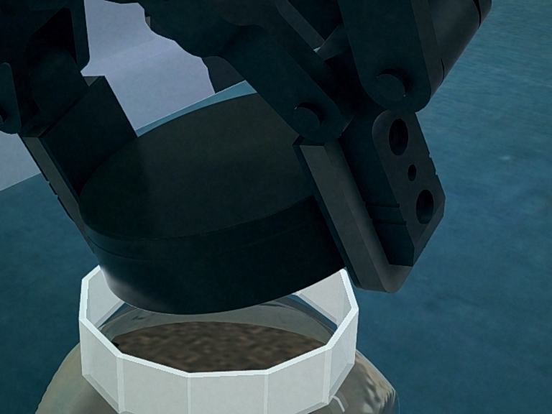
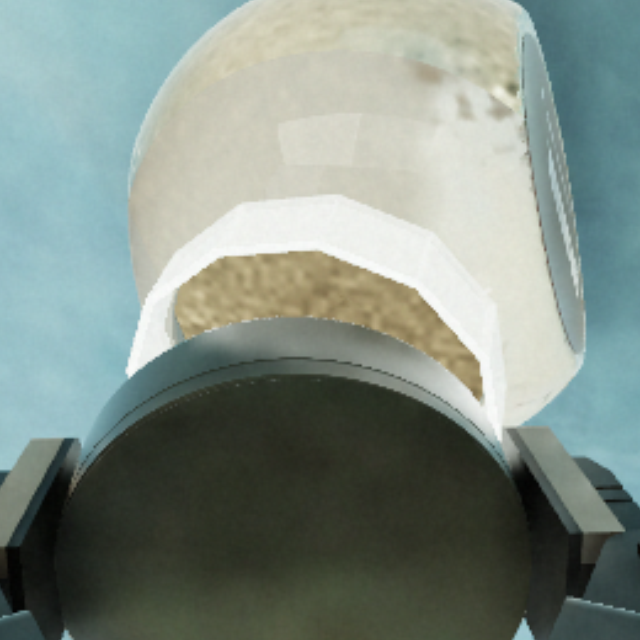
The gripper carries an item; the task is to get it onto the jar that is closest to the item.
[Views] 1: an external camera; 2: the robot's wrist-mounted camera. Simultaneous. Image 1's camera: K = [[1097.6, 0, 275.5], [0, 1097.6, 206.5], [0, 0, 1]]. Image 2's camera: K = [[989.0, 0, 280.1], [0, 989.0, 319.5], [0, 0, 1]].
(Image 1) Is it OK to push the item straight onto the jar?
No. Swing the item's rear end 17 degrees to the right, pivoting on its leading end. Move the item 6.7 mm to the left and 9.1 mm nearer to the camera. Then guide it straight on.
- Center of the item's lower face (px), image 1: (251, 225)
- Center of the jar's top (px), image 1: (218, 293)
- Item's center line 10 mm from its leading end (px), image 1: (238, 184)
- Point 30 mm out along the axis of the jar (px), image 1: (219, 164)
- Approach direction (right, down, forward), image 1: [-0.03, 0.88, 0.47]
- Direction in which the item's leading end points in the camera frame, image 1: [0.27, 0.86, 0.44]
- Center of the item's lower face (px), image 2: (291, 511)
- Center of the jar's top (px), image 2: (307, 405)
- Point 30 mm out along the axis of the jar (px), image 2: (256, 551)
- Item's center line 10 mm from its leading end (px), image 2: (292, 553)
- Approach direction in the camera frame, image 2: [0.24, -0.56, 0.80]
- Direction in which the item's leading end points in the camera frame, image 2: [-0.01, -0.43, 0.90]
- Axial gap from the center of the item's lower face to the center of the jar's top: 11.3 mm
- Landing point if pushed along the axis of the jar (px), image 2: (308, 460)
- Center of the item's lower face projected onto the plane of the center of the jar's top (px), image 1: (250, 271)
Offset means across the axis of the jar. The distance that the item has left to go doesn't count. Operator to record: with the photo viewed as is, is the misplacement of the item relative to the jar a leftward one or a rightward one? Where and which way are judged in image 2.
Rightward
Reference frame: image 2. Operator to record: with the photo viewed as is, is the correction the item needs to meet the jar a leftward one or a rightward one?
Leftward
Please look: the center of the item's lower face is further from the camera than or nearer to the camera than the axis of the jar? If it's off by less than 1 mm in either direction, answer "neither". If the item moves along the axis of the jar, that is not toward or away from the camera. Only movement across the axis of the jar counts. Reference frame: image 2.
Further
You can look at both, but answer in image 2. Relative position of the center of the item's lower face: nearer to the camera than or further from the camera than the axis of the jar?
Further
